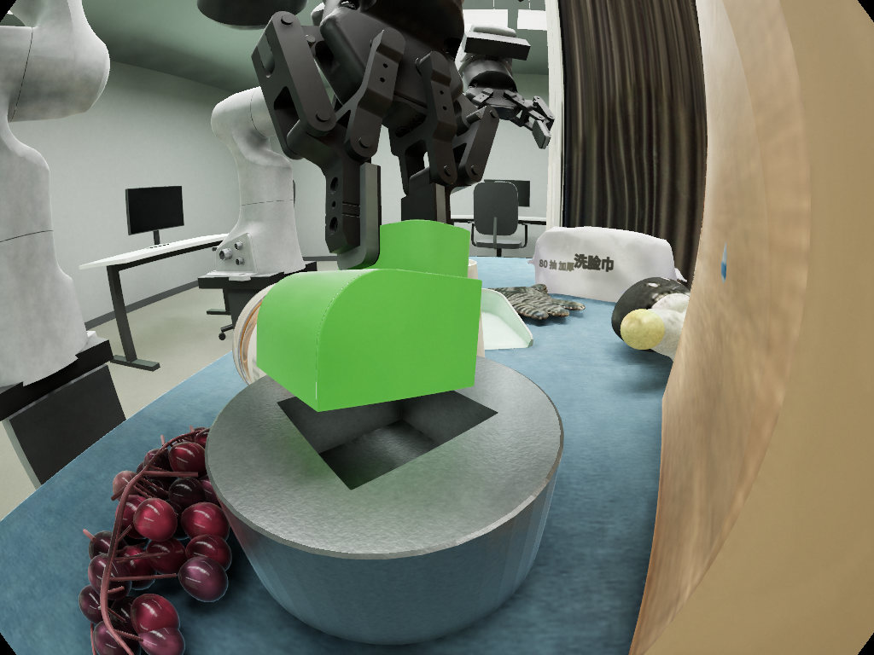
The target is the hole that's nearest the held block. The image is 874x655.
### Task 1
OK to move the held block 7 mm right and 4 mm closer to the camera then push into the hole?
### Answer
Not yet. Tilt the held block's tail end 7.2° left and 12.7° closer to the camera, pivoting on its lower end. Then make that move, and guide it straight in.
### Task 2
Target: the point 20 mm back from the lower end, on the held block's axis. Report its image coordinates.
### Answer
(359, 323)
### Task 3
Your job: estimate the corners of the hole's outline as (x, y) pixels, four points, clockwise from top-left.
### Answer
(276, 402), (398, 362), (498, 412), (350, 490)
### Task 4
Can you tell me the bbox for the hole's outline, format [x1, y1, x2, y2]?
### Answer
[276, 362, 498, 490]
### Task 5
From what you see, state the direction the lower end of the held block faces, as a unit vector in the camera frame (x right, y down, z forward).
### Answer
[-0.07, 0.99, 0.09]
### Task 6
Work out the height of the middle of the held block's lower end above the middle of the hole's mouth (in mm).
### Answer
13
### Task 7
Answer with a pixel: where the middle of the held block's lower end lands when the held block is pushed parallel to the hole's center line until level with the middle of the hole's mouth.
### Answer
(360, 406)
